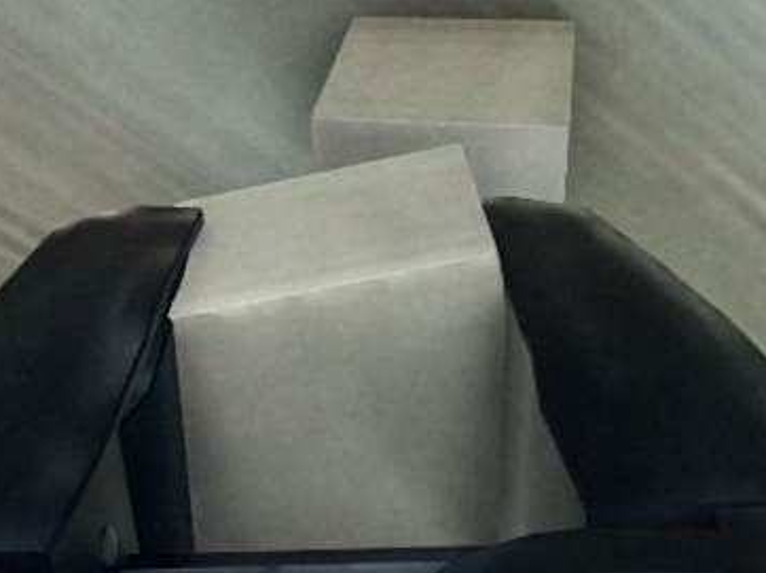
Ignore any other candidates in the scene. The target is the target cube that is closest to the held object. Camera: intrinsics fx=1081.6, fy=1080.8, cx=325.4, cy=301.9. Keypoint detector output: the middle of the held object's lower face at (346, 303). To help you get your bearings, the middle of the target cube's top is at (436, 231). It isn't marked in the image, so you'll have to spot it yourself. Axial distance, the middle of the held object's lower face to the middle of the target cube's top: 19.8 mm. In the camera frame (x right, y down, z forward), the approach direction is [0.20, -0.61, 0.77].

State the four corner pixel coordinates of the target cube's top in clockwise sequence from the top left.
(307, 117), (570, 126), (553, 335), (324, 318)
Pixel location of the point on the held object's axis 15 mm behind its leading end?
(346, 372)
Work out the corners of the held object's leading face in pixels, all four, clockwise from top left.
(172, 202), (460, 141), (506, 396), (245, 445)
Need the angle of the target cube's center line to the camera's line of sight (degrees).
34
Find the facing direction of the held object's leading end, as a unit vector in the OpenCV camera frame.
[0.02, -0.41, 0.91]
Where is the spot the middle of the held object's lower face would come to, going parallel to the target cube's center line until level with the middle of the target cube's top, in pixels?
(377, 200)
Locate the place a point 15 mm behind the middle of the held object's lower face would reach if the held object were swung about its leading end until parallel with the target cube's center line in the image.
(316, 403)
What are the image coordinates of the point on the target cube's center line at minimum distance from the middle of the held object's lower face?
(413, 338)
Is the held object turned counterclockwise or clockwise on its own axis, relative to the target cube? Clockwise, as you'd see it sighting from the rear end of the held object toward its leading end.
Counterclockwise
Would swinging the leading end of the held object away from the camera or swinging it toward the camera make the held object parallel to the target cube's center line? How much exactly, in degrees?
15° toward
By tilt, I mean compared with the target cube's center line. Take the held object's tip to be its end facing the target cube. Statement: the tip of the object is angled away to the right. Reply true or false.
false
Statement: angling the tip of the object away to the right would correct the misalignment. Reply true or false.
true
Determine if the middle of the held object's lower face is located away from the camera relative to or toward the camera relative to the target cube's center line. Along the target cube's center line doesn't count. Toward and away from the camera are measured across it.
Toward
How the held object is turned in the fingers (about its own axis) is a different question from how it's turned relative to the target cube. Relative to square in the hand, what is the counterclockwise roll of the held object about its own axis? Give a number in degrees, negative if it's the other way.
10
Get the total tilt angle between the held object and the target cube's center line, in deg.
17
